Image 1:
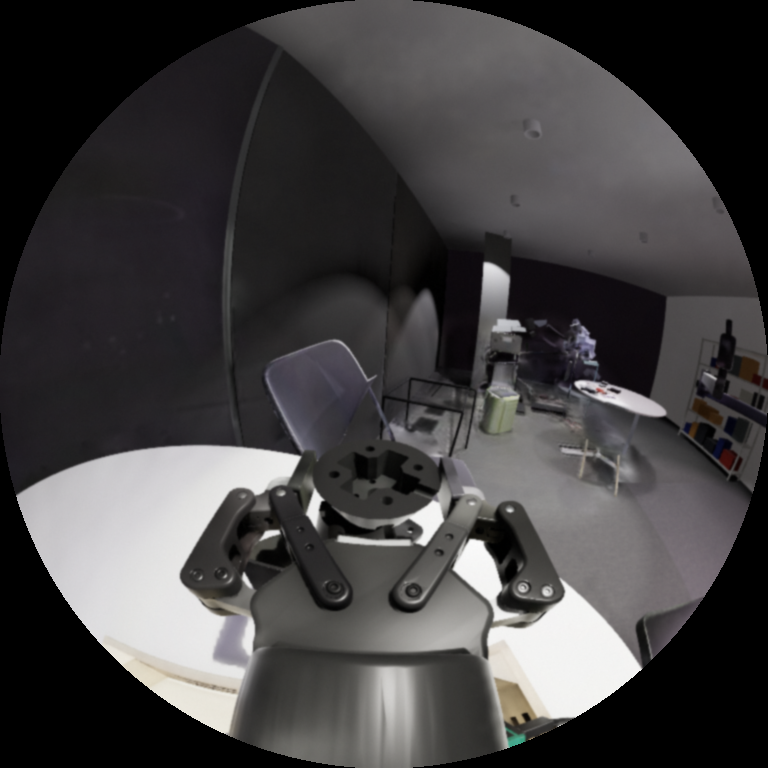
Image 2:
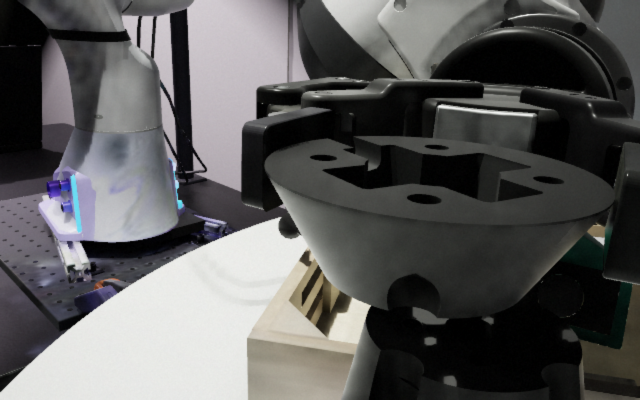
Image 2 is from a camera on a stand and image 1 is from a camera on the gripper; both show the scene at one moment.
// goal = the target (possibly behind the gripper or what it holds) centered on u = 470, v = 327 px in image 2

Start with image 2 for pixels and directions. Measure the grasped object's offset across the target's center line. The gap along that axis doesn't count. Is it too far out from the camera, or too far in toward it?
Too far out from the camera, 5.8 mm.

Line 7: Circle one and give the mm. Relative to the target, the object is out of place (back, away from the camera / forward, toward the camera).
Back, away from the camera, 5.8 mm

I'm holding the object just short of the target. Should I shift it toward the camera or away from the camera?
I should shift it toward the camera.

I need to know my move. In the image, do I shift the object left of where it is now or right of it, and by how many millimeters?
Right of it, 12.4 mm

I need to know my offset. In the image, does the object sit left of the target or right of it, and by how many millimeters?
Left of it, 12.4 mm

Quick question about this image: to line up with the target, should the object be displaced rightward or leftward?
It should be displaced rightward.
